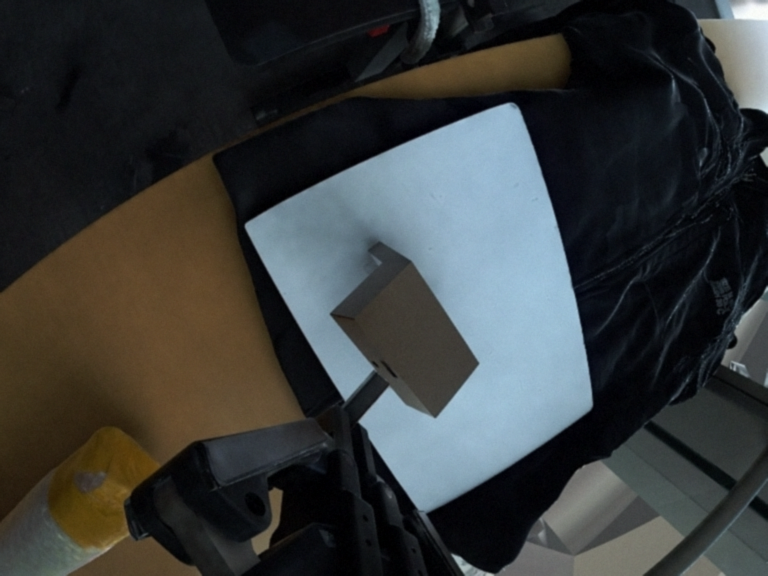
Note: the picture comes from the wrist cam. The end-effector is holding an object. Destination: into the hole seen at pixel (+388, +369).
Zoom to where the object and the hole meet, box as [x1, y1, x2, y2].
[340, 350, 440, 450]
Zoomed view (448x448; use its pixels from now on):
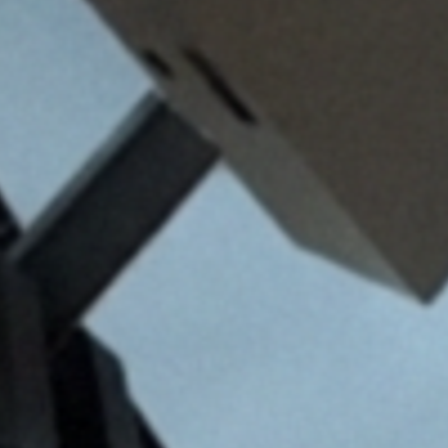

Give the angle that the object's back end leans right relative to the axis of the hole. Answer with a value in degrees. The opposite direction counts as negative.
2

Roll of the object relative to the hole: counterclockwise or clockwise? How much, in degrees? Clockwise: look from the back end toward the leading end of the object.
32° counterclockwise

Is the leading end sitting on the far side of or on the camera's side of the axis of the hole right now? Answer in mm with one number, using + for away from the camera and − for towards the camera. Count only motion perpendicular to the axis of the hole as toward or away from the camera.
-4.8
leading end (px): x=191, y=118
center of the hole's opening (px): x=218, y=86
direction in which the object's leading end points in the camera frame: [0.63, -0.67, 0.39]
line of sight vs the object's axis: 77°
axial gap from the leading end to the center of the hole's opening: 5.8 mm
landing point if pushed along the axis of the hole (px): x=227, y=79
